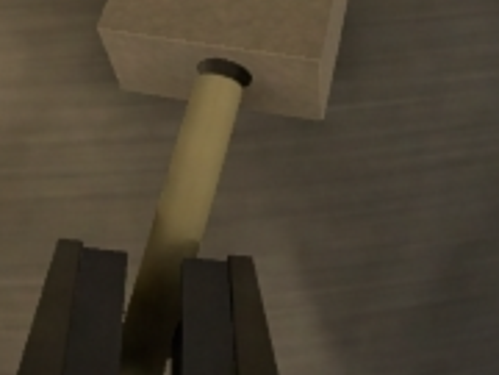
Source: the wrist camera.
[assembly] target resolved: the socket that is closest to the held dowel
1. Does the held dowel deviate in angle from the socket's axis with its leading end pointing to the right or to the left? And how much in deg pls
0°
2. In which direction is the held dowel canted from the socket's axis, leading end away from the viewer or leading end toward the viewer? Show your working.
If it were straight, the held dowel would be seen about 61° from end-on
It's seen about 69° from end-on
Its rear end leans 69 - 61 = 8° away from the viewer, so its leading end points toward the viewer
=> Toward
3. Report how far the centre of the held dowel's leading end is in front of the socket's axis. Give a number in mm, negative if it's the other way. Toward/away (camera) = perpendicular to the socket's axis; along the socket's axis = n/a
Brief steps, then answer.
Leading end at (219, 82), socket at (224, 73)
Gap along the axis ≈ 3.7 mm
Pushed straight in, it lands at (224, 66)
Its miss has a component of 6.4 px toward the viewer
Scale that way ≈ 2.54 px/mm
Offset = 6.4 / 2.54 = 2.5 mm
=> 2.5
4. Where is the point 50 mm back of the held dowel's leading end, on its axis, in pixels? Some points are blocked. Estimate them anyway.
(146, 336)
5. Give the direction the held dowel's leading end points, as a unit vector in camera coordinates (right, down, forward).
[0.25, -0.84, 0.47]
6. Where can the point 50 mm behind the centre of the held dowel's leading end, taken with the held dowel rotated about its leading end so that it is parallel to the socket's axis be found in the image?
(148, 331)
